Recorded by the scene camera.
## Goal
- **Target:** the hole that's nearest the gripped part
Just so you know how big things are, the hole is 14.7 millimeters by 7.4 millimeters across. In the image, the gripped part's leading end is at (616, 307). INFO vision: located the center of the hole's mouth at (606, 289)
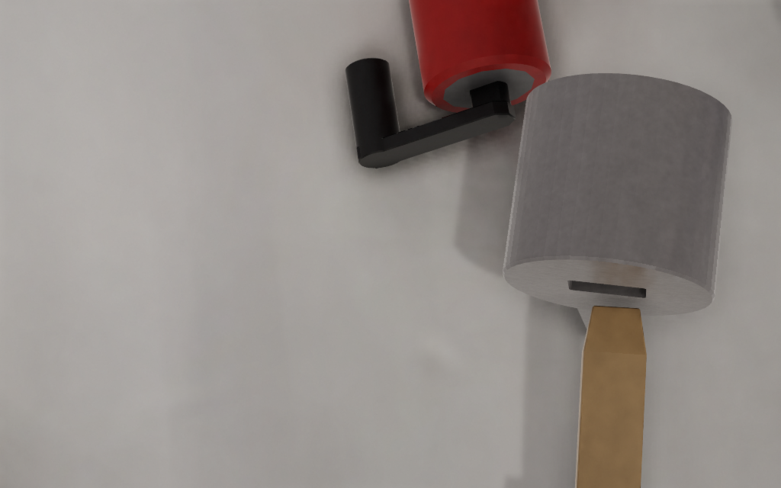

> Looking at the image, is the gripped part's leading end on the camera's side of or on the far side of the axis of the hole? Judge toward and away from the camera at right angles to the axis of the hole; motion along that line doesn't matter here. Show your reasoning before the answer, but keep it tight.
Leading end at (616, 307), hole at (606, 289)
Gap along the axis ≈ 2.2 mm
Pushed straight in, it lands at (617, 296)
Its miss has a component of 5.9 px away from the camera
Scale that way ≈ 1.25 px/mm
Offset = 5.9 / 1.25 = 4.7 mm
Final answer: Far side

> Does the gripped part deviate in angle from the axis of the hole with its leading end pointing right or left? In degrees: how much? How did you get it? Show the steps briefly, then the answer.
Leading end at (616, 307)
30 mm back along its center line: (608, 463)
If it were straight, that would be at (598, 461)
The difference has a component of 10.8 px right
At about 5.37 px/mm, that's 10.8 / 5.37 = 2.0 mm
Its rear end leans asin(2.0 / 30) = 4° that way, so its leading end points left
Final answer: Left, 4°

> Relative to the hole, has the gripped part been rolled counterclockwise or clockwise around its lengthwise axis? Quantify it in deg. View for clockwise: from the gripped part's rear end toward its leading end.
Clockwise, 6°

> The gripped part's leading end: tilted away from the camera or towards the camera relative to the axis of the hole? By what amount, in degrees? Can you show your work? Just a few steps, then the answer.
If it were straight, the gripped part would be seen about 77° from end-on
It's seen about 84° from end-on
Its rear end leans 84 - 77 = 7° away from the camera, so its leading end points towards the camera
Final answer: Towards, 7°

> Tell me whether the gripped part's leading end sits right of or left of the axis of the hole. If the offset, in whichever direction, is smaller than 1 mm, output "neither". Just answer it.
Right

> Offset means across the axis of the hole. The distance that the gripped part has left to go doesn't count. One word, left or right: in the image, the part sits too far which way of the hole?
right
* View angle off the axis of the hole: 76°
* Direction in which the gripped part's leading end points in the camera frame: [0.07, -0.99, 0.13]
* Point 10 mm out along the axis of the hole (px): (600, 340)
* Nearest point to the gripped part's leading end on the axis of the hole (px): (605, 300)
